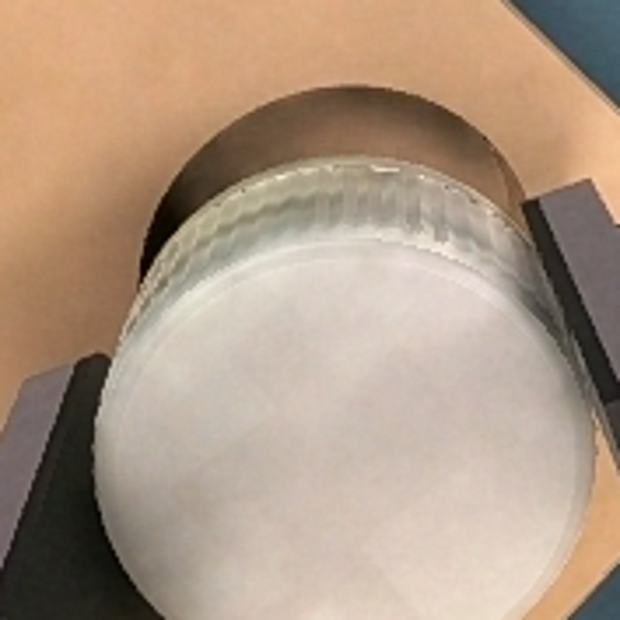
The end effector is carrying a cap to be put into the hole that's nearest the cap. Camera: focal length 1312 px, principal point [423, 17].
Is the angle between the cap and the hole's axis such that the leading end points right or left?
Right
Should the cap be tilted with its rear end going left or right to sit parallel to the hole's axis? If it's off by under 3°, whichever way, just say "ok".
Right
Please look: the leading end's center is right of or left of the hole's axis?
Left
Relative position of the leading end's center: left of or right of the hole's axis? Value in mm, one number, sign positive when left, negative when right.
2.5
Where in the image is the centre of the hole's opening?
[345, 282]
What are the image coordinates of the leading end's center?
[349, 365]
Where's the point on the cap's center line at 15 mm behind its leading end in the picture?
[347, 449]
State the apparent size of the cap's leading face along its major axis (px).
442 px
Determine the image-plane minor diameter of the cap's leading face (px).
406 px
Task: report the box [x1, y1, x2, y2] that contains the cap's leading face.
[127, 154, 568, 562]
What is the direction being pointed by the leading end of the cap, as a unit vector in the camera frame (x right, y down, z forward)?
[-0.05, -0.20, 0.98]
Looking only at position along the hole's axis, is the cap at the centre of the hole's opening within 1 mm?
No
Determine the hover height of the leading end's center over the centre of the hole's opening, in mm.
19.9 mm
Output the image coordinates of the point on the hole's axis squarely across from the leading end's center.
[377, 362]
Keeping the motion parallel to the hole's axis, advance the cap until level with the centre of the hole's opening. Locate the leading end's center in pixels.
[321, 284]
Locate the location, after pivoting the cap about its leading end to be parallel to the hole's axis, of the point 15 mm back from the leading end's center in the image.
[377, 445]
